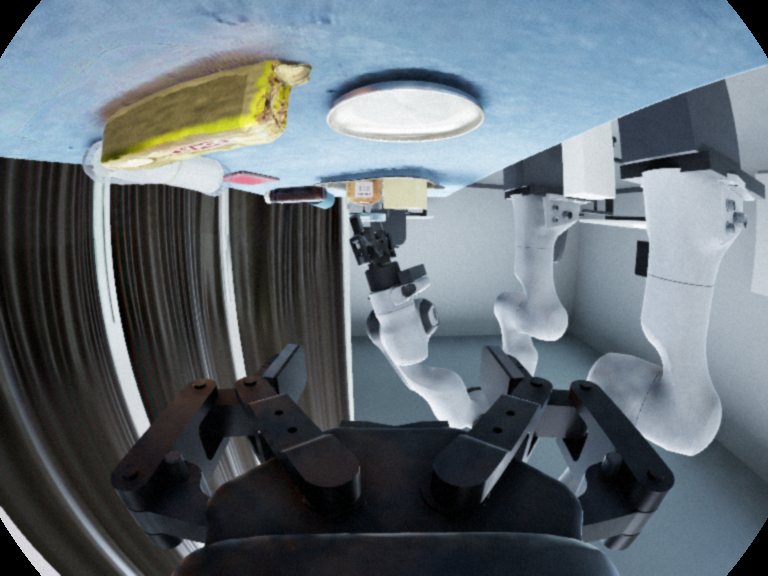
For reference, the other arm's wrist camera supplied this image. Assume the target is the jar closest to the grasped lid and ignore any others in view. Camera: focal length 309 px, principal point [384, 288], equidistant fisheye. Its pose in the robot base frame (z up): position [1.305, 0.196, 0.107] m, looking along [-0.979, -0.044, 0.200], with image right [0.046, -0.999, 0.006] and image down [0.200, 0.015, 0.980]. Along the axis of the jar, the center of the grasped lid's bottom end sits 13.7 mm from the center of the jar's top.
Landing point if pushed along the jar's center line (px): [366, 208]
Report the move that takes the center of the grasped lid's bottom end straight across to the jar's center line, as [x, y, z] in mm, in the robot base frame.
[-27.3, 5.2, 0.0]
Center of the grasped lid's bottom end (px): [366, 214]
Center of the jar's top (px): [364, 209]
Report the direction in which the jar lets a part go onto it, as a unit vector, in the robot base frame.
[0.00, 0.00, -1.00]
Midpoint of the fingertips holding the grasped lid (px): [363, 213]
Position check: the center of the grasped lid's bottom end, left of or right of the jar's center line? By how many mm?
Hard to tell from this view: somewhere between 3.0 mm left and 7.0 mm right. I'd look again from closer, or from another side.
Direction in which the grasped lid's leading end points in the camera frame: [-0.02, -0.98, -0.18]
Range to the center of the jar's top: 69.9 cm
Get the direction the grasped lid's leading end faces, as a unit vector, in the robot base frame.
[-0.02, 0.01, -1.00]
